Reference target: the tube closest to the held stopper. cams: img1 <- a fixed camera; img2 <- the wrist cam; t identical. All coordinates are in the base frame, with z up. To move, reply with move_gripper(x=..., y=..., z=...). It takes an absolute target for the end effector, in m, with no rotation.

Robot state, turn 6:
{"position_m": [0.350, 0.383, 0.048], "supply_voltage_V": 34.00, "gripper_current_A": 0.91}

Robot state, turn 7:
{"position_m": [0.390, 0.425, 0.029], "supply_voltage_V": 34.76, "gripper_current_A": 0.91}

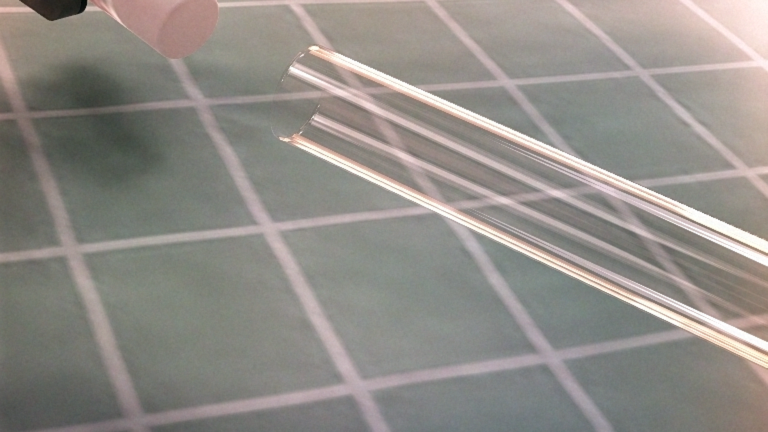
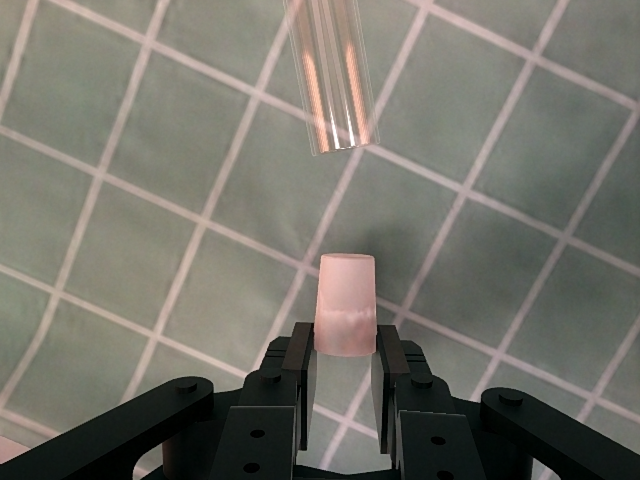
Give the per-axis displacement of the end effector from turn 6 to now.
[0.040, 0.042, -0.019]
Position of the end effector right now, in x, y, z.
[0.390, 0.425, 0.029]
